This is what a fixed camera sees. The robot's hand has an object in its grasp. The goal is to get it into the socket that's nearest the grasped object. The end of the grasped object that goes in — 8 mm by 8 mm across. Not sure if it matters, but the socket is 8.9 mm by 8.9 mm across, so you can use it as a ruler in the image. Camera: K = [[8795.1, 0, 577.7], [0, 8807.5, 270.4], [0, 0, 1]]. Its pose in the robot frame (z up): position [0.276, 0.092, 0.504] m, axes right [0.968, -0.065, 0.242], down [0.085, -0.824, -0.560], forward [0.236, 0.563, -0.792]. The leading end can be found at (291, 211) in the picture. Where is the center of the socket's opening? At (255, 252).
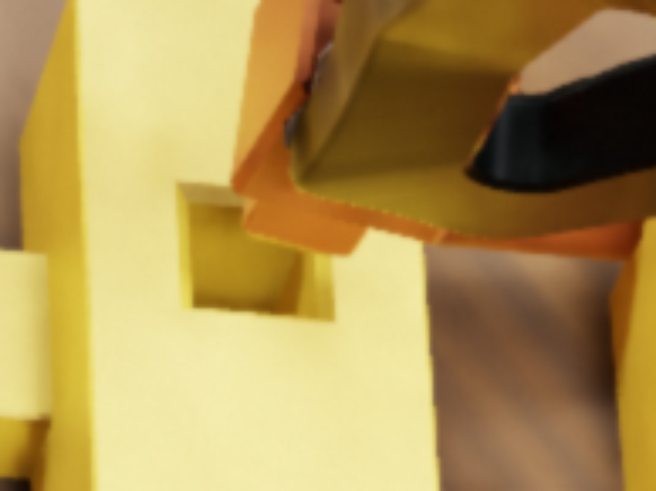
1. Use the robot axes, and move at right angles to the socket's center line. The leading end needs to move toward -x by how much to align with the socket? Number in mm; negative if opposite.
1.7
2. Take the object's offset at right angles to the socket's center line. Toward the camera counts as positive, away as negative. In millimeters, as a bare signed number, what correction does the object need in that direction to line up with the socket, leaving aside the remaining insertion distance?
1.3
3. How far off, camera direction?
1.3 mm too far from the camera.
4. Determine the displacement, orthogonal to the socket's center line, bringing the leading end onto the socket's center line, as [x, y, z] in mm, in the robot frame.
[-1.7, -0.8, 0.0]
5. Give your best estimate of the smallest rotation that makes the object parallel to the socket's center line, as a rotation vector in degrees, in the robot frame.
[-9, -3, 0]
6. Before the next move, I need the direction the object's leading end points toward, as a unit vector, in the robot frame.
[-0.06, 0.15, -0.99]
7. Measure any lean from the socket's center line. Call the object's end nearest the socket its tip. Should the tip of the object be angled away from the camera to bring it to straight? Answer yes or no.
no
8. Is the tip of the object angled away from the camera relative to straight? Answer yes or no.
yes
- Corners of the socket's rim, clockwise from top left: (183, 188), (320, 200), (327, 316), (189, 304)
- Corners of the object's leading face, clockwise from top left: (250, 156), (345, 179), (333, 266), (238, 242)
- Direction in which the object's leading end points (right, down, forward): [-0.31, 0.43, 0.85]
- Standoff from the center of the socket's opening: 4.1 mm
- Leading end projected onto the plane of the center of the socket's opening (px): (278, 245)
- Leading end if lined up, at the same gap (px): (268, 218)
